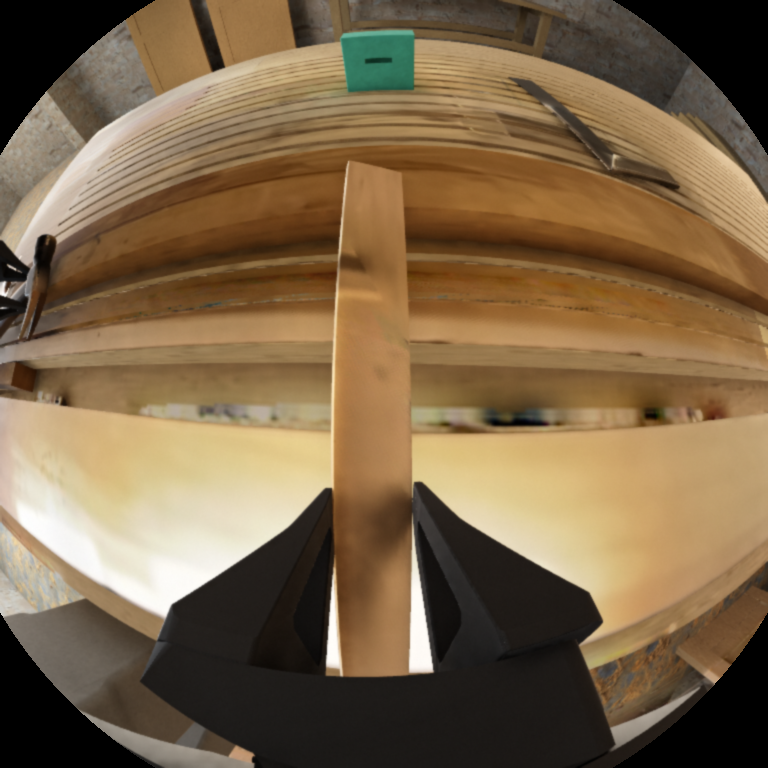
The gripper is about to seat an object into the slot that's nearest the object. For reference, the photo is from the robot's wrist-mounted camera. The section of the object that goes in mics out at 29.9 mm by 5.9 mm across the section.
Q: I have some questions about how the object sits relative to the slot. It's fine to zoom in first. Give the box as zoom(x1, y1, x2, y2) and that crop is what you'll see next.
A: zoom(280, 0, 640, 360)
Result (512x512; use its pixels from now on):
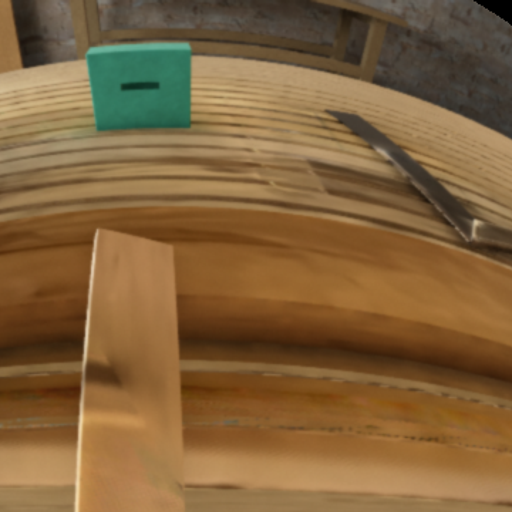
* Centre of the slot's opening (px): (140, 86)
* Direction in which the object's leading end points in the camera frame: [-0.01, -0.98, 0.19]

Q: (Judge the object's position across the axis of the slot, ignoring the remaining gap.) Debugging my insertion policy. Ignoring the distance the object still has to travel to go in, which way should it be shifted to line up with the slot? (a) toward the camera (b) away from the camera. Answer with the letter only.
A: b

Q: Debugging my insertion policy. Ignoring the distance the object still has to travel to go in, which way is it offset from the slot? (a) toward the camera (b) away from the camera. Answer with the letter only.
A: a

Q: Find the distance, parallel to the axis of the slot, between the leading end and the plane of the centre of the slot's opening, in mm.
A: Hard to tell at this size: probably 238 to 282 mm. A closer look would settle it.

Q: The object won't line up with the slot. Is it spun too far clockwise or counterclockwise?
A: It's spun 20° too far clockwise.
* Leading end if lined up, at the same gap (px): (128, 258)
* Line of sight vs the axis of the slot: 16°
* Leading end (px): (134, 240)

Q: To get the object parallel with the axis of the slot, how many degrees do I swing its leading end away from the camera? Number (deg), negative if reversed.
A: +3

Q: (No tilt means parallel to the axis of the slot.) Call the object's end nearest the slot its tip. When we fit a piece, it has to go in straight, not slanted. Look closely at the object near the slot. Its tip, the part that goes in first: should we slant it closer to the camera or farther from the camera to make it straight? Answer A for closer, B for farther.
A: B
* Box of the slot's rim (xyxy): [120, 81, 159, 90]
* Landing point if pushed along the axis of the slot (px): (143, 76)

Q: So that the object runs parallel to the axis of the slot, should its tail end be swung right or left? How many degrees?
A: Left, 1°
